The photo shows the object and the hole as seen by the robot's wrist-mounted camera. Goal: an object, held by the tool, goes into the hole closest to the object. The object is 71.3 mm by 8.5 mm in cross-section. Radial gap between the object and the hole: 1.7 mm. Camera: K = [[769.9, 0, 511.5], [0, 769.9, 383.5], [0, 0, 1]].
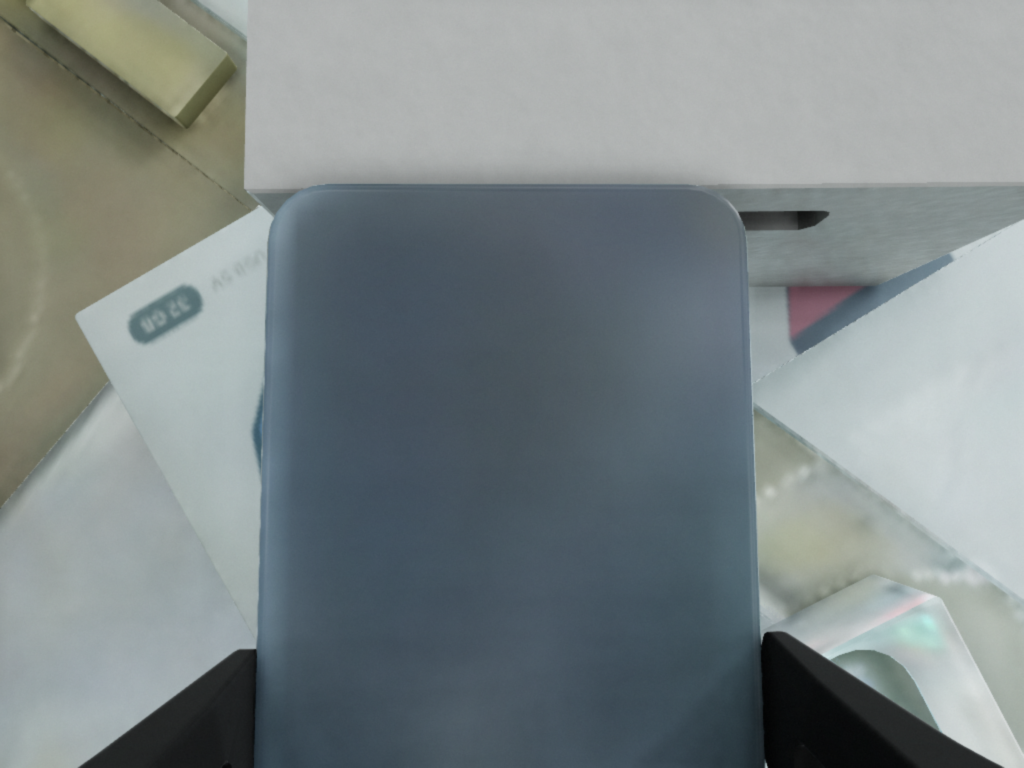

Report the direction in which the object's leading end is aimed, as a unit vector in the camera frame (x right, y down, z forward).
[0.00, -1.00, 0.10]
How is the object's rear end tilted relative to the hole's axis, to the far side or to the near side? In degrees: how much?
Near side, 1°
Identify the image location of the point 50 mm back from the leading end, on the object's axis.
(509, 520)
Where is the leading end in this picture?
(508, 188)
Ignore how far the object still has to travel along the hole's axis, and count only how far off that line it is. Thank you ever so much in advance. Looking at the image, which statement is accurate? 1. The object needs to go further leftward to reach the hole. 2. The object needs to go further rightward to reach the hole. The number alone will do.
2
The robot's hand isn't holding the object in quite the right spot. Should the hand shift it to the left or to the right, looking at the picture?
It should shift it to the right.
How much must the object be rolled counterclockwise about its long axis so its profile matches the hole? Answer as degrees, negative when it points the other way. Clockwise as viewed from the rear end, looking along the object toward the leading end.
1
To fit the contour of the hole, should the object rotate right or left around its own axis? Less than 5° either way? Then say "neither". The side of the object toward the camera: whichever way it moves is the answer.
neither
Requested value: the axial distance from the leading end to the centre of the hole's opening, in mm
1.4 mm
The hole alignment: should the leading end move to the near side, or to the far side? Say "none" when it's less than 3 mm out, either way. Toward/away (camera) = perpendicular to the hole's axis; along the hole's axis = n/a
Far side
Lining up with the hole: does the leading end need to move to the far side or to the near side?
Far side
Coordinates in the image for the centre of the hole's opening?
(616, 222)
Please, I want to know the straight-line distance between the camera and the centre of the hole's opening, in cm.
14.5 cm
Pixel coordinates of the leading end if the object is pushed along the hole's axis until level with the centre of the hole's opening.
(507, 179)
